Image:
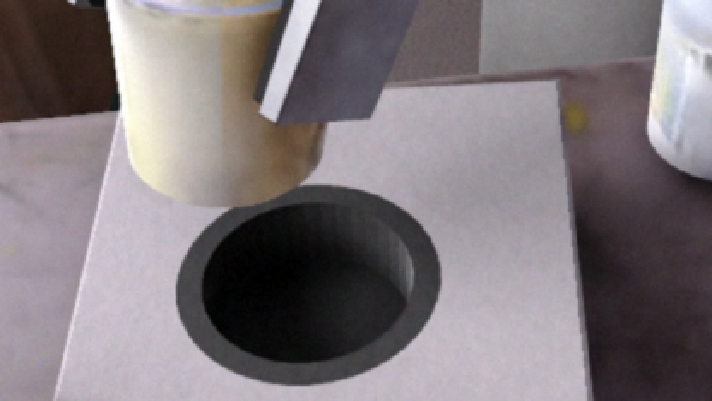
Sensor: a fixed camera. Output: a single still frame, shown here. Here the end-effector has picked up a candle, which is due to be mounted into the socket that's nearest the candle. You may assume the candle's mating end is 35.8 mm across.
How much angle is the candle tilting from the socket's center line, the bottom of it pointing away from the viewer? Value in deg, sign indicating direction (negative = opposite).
-5

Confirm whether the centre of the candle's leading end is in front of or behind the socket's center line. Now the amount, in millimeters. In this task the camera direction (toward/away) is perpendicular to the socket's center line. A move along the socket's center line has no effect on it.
behind, 8.6 mm

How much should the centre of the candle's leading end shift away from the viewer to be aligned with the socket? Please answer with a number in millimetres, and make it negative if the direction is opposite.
-8.6

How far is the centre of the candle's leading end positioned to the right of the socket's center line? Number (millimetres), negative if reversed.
-10.8

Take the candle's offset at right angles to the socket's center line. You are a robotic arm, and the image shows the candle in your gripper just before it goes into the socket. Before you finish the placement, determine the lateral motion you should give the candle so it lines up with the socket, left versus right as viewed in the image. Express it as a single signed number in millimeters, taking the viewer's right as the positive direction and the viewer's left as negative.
+10.8 mm

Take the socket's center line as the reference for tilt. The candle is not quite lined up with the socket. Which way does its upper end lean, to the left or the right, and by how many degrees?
To the right, 7°

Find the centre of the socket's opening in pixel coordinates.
x=305, y=278

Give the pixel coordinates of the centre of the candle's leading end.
x=225, y=153

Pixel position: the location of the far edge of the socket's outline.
x=292, y=204

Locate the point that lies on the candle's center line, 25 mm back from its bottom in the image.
x=222, y=25

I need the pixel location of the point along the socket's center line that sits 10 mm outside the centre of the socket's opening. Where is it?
x=301, y=242

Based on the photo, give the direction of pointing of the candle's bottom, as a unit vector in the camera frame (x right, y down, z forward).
[0.05, 0.68, 0.73]

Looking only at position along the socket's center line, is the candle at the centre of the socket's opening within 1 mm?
no

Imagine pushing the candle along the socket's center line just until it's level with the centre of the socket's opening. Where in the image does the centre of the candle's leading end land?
x=244, y=254
